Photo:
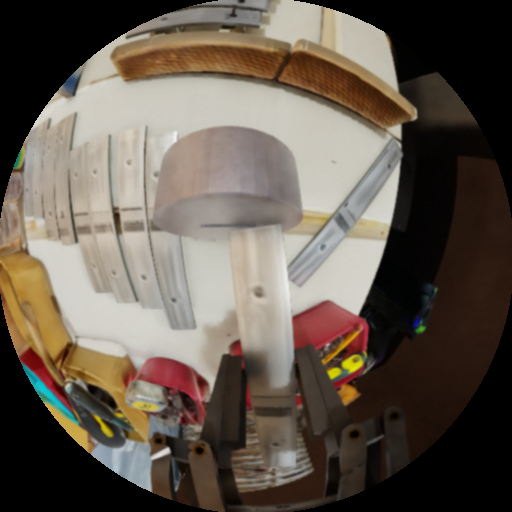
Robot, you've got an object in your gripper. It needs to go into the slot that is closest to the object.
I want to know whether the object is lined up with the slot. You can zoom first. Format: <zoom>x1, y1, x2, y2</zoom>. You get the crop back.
<zoom>120, 190, 350, 420</zoom>
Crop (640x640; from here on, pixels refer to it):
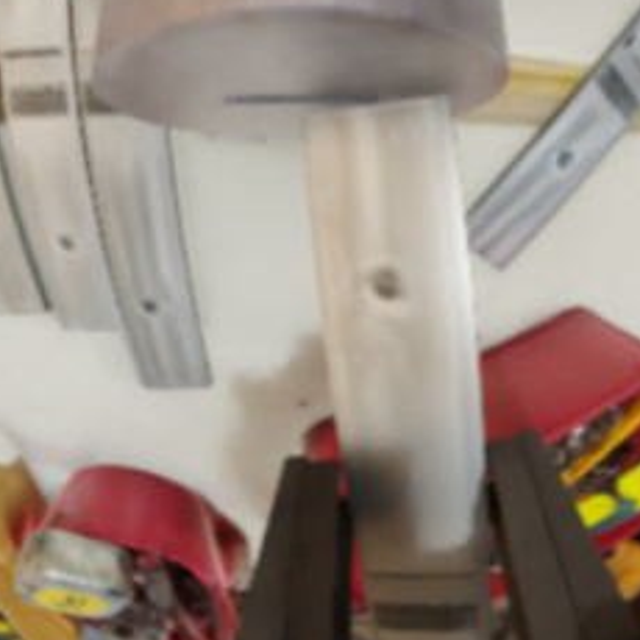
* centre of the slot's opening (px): (300, 99)
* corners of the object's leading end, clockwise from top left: (298, 117), (449, 93), (450, 99), (306, 121)
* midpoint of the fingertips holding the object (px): (415, 481)
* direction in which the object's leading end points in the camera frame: [-0.11, -0.99, 0.07]
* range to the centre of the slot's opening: 11.0 cm
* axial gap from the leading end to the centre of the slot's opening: 2.9 mm
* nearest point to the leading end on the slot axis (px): (300, 111)
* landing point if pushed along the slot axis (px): (373, 94)
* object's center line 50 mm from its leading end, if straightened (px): (383, 340)
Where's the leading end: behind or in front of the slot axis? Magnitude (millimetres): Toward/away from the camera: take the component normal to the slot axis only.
Can't tell exactly from this view: probably between 3.0 mm in front and 7.0 mm behind. I'd look again from closer, or from another side.
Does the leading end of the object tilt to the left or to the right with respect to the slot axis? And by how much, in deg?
left, 4°
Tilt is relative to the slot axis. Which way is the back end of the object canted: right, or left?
It's canted right.
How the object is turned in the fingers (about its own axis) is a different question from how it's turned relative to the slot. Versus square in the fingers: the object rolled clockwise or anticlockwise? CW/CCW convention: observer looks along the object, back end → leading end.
anticlockwise
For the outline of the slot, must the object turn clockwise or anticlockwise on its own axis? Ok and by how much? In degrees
clockwise, 22°
